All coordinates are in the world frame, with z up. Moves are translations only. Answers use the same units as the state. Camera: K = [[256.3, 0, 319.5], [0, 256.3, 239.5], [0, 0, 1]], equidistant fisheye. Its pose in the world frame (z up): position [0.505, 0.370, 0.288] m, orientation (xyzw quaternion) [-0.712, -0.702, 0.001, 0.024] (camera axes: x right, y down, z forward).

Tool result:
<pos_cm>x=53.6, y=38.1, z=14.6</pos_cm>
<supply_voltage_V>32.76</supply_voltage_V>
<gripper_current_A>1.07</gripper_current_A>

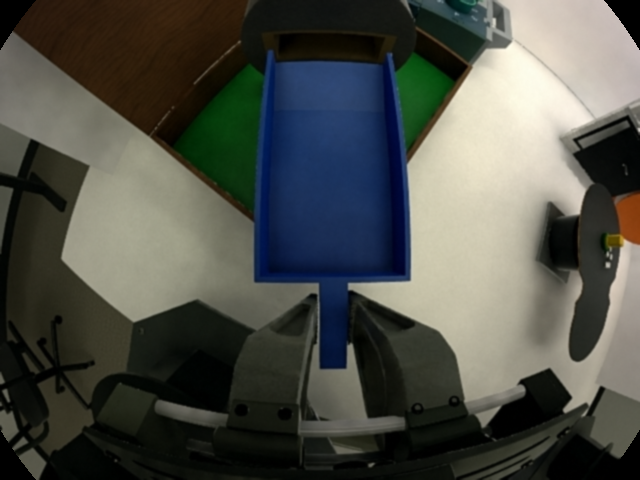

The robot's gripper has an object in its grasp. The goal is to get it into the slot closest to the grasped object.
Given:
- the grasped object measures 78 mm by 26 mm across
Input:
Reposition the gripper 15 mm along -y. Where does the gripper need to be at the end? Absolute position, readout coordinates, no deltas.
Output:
x=53.6, y=36.6, z=14.6
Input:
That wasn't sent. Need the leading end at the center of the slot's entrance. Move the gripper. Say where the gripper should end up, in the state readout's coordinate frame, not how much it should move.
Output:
x=50.8, y=38.2, z=13.4
